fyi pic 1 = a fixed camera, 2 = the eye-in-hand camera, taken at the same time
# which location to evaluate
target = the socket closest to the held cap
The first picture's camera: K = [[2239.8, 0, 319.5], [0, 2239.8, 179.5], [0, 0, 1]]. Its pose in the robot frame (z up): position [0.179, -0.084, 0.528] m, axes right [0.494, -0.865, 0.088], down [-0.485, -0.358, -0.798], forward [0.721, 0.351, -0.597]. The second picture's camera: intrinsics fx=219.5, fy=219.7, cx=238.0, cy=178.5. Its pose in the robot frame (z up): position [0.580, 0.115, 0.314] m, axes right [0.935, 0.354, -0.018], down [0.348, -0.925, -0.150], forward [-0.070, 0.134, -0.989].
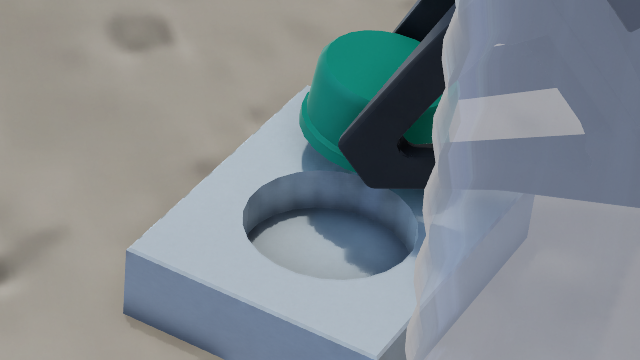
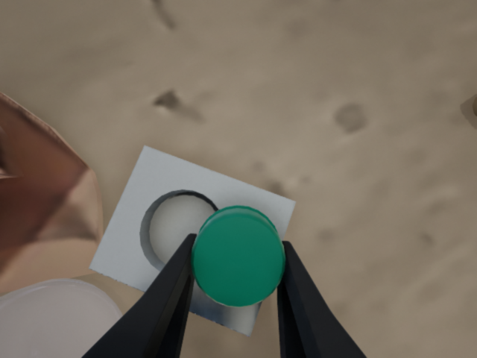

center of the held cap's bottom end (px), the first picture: (373, 132)
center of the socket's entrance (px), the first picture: (330, 223)
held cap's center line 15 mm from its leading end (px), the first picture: (387, 82)
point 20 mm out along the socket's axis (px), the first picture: (338, 155)
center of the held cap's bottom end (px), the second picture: (238, 246)
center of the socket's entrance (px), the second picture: (181, 232)
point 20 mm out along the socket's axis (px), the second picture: (168, 236)
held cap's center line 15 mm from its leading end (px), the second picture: (238, 257)
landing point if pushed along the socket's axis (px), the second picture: (238, 243)
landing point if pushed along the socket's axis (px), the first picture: (369, 159)

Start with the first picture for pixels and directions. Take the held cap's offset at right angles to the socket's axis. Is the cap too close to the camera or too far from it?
Too far

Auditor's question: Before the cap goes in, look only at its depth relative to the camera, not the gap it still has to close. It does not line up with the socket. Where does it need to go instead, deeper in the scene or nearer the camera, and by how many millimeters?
Nearer the camera, 27 mm

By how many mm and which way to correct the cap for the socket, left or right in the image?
7 mm left

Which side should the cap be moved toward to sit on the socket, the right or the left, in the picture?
left

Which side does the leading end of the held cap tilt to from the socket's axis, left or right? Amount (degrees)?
left, 8 deg

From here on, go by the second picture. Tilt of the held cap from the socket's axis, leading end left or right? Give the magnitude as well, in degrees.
left, 1 deg

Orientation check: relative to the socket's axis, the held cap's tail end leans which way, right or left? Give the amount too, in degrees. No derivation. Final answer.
right, 1 deg

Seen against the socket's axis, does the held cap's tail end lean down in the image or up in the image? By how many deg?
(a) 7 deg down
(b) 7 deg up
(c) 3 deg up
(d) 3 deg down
a
